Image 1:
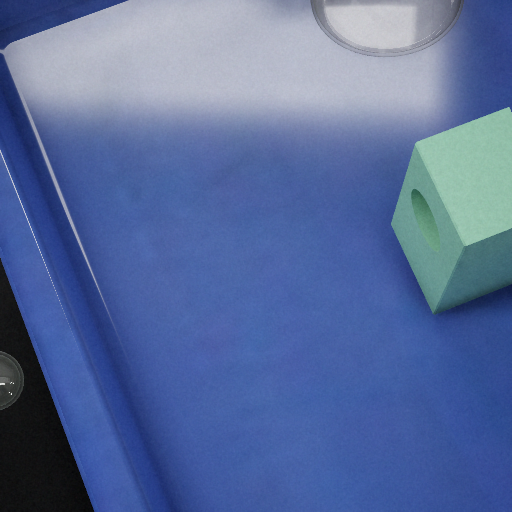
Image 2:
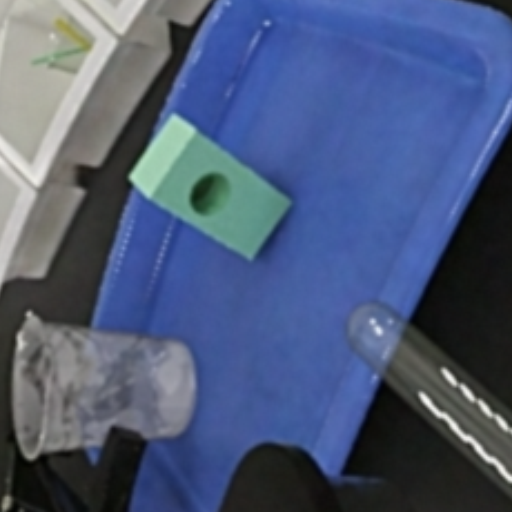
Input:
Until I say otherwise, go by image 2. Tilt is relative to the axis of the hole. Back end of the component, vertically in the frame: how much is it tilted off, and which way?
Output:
3°, down
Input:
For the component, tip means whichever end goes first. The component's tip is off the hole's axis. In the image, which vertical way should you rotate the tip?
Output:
Down
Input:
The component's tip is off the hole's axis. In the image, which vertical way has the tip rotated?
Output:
Up
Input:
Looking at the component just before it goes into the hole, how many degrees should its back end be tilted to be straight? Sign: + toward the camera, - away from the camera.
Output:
+10°
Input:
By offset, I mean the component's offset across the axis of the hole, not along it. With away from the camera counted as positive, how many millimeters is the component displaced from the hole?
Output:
-12 mm
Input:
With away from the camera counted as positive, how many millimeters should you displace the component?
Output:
12 mm
